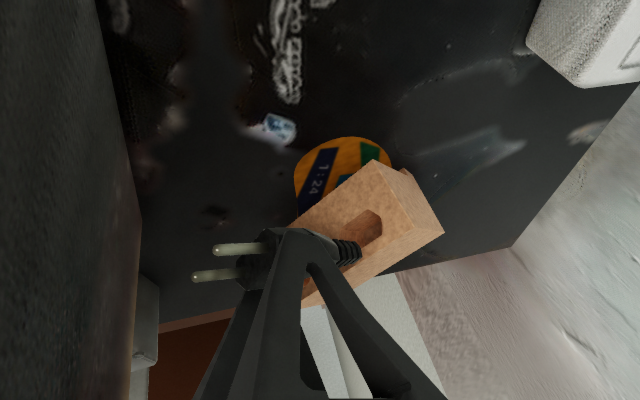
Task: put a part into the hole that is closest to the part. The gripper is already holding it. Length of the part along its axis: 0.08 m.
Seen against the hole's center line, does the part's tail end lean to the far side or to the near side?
Far side

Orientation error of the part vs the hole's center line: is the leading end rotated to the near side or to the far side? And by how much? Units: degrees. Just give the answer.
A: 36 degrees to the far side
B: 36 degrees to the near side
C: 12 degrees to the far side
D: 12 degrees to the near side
D

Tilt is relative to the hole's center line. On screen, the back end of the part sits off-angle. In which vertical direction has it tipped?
Down

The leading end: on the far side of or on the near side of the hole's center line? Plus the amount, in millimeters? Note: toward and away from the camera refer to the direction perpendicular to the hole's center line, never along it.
Far side, 2 mm

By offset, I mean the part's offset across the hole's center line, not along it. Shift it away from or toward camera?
Toward
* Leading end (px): (354, 252)
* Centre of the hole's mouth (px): (360, 231)
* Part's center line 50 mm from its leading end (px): (272, 258)
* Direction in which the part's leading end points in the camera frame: [0.72, 0.05, 0.69]
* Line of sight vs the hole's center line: 28 degrees
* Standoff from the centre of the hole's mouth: 2 mm
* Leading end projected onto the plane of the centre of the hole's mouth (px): (355, 252)
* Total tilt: 13 degrees
